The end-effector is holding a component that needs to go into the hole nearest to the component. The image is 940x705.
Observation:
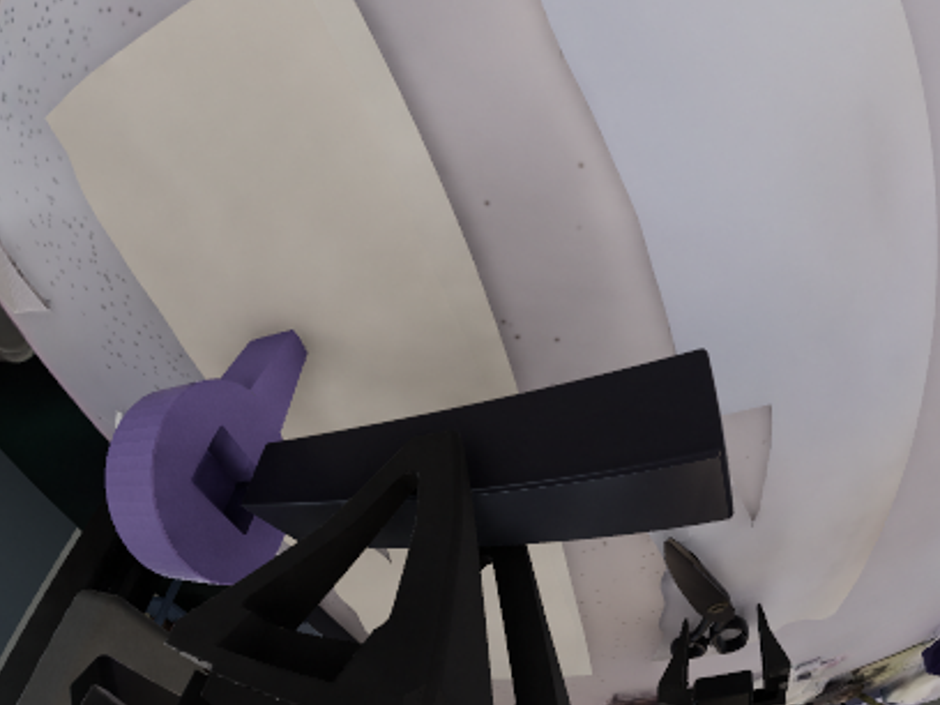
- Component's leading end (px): [285, 495]
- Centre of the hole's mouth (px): [232, 481]
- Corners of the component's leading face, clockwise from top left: [265, 441], [325, 486], [305, 547], [237, 505]
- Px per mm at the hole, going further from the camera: 1.7
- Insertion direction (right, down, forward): [-0.89, 0.20, 0.42]
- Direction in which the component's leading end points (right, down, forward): [-0.75, 0.25, 0.61]
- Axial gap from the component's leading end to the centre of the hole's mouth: 20.9 mm
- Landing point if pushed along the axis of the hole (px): [242, 497]
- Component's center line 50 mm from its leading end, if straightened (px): [410, 486]
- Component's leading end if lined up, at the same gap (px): [275, 478]
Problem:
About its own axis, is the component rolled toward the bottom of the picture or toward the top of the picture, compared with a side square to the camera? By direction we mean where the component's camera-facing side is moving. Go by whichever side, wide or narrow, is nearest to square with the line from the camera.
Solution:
Up
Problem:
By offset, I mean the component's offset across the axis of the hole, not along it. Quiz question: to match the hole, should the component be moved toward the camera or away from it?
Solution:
Toward it
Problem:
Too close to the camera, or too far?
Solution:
Too far.
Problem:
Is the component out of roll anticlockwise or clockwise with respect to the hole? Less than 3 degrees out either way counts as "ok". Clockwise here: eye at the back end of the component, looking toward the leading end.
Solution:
Anticlockwise
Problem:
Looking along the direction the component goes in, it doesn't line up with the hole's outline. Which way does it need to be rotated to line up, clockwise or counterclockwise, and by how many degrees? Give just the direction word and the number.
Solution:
clockwise 8
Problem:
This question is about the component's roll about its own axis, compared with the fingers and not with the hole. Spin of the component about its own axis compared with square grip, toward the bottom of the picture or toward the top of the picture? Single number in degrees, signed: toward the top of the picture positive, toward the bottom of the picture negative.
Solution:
-8
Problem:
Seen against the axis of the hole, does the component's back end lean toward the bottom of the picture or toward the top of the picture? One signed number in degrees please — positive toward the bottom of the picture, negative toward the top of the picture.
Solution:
0
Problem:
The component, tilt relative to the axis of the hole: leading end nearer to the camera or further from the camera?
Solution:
Further
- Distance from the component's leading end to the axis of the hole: 8.4 mm
